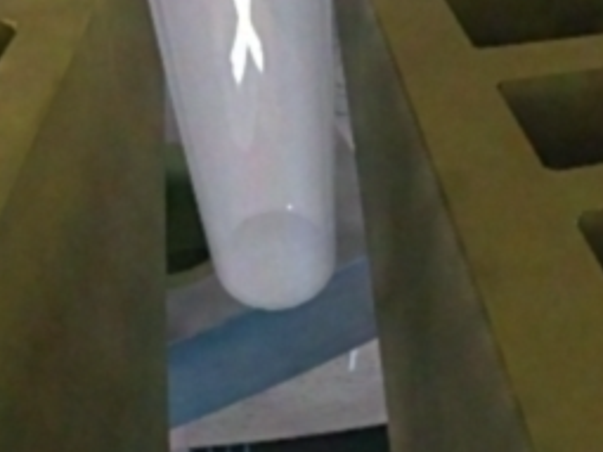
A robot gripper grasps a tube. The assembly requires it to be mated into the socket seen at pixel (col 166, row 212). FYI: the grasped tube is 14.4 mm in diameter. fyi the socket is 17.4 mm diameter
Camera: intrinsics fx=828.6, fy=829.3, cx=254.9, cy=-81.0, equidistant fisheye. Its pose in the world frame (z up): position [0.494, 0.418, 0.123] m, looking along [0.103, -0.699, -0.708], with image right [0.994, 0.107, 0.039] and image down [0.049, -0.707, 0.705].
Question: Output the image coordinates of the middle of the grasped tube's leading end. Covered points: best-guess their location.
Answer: x=275, y=256
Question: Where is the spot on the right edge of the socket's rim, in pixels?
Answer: x=231, y=198
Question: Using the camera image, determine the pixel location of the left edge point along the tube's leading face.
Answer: x=215, y=270
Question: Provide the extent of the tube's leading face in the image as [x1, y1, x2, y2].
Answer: [214, 206, 335, 310]
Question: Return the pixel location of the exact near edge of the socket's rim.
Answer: x=178, y=273
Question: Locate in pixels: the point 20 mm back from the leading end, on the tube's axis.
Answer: x=262, y=160
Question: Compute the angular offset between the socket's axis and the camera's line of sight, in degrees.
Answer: 26
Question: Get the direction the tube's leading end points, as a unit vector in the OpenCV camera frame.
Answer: [0.08, 0.79, 0.61]
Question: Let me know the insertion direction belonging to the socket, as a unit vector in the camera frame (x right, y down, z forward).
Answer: [0.05, 0.71, 0.71]
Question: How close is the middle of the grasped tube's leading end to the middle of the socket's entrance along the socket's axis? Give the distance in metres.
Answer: 0.0050 m
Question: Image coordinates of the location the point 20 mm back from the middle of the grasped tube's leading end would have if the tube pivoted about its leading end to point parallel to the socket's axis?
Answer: x=268, y=182
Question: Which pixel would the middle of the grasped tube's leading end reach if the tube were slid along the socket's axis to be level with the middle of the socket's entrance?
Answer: x=276, y=271
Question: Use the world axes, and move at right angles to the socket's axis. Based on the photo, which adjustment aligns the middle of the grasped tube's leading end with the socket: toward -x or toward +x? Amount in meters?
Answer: 0.0136 m -x
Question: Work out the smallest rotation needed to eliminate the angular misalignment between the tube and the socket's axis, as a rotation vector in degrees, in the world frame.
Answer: [7, 1, -1]
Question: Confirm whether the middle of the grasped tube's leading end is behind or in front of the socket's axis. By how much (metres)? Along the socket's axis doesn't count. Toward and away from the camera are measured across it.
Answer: 0.0114 m in front
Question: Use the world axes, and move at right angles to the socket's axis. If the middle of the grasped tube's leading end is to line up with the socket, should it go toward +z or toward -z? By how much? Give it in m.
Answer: 0.0089 m -z
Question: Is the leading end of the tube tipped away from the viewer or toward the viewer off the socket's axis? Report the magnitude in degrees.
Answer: 8° toward
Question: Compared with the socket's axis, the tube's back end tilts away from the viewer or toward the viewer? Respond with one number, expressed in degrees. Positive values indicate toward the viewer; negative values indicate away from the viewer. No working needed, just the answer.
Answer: -8
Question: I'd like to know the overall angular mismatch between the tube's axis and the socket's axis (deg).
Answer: 8
